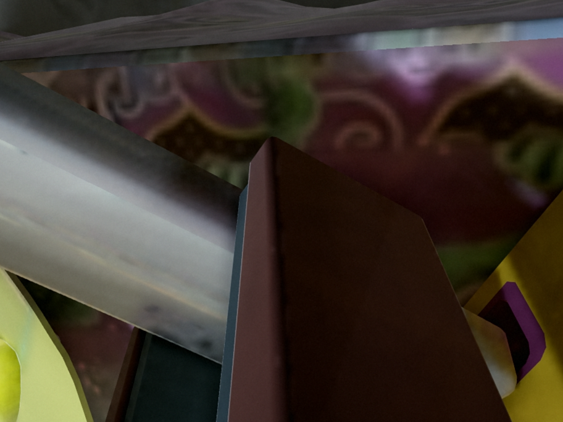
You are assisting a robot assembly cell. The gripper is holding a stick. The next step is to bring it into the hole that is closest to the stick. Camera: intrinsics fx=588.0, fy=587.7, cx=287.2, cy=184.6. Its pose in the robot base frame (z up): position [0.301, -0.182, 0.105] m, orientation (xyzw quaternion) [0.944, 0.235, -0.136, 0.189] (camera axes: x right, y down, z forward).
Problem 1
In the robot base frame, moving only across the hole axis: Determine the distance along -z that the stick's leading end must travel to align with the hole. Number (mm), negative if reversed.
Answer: +2.4
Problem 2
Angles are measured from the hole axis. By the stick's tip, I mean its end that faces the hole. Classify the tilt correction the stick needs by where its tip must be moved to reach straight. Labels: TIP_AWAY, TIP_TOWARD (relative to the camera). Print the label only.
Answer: TIP_TOWARD
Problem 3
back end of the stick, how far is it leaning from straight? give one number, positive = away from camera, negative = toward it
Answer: -2°
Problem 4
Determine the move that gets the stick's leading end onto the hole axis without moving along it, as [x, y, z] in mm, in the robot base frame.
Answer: [-1.0, 0.9, -2.4]
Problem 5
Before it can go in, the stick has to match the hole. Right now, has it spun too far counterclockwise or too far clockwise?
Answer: clockwise
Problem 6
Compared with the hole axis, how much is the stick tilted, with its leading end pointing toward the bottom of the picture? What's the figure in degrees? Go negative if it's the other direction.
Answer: +6
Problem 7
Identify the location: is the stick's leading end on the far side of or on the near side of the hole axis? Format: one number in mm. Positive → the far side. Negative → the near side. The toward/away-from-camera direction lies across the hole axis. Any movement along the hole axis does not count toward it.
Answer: -1.5
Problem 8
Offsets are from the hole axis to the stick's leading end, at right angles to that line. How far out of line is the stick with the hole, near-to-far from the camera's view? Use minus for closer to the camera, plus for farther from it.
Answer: -1.5 mm
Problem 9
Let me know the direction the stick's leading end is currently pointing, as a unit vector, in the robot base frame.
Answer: [0.91, -0.16, -0.38]
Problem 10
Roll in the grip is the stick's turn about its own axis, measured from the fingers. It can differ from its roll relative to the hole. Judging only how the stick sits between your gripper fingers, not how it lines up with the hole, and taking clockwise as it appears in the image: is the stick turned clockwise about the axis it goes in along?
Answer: Yes
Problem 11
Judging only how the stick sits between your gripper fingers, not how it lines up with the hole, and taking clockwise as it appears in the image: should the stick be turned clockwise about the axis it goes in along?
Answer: No
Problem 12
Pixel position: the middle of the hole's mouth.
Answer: [468, 376]
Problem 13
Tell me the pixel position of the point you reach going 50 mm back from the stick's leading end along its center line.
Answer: [110, 218]
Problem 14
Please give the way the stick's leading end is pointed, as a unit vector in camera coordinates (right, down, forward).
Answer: [0.85, 0.47, 0.25]
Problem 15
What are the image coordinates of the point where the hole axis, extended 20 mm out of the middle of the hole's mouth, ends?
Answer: [338, 329]
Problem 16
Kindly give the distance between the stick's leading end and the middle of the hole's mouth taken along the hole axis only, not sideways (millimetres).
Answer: 0.8 mm
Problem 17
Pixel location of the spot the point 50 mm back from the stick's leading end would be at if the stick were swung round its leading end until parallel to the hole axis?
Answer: [89, 262]
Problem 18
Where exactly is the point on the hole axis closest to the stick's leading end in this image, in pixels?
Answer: [463, 374]
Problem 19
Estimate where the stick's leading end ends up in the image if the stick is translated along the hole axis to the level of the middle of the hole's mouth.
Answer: [471, 396]
